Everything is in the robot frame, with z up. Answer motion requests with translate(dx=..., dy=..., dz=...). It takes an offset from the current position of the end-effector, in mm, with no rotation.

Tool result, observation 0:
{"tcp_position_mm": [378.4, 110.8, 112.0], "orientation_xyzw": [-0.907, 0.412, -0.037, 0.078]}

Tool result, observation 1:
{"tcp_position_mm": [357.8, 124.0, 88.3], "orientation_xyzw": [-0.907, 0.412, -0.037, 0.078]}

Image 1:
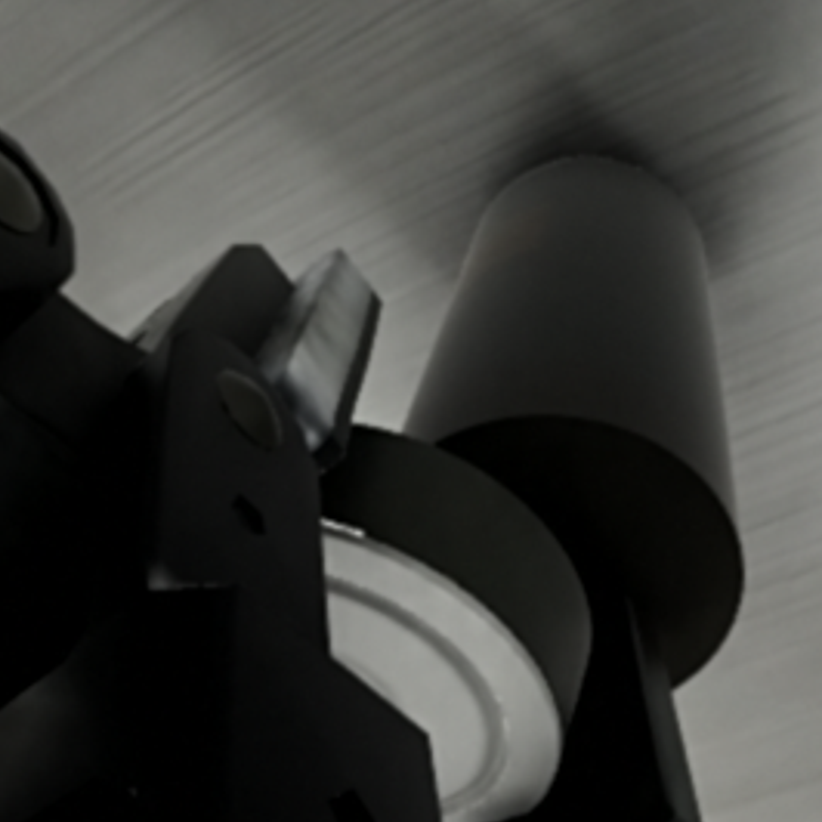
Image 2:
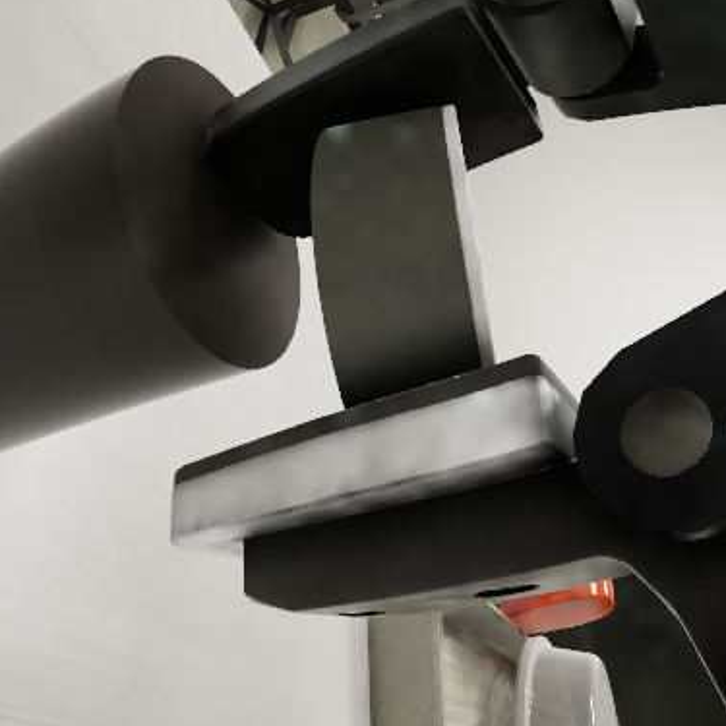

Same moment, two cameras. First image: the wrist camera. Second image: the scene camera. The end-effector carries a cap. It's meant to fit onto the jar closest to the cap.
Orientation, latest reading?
[-0.907, 0.412, -0.037, 0.078]
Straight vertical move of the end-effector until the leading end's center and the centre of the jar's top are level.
translate(dx=0.0, dy=0.0, dz=-15.0)
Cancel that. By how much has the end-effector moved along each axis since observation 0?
[-20.6, 13.2, -23.7]
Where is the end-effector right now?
[357.8, 124.0, 88.3]
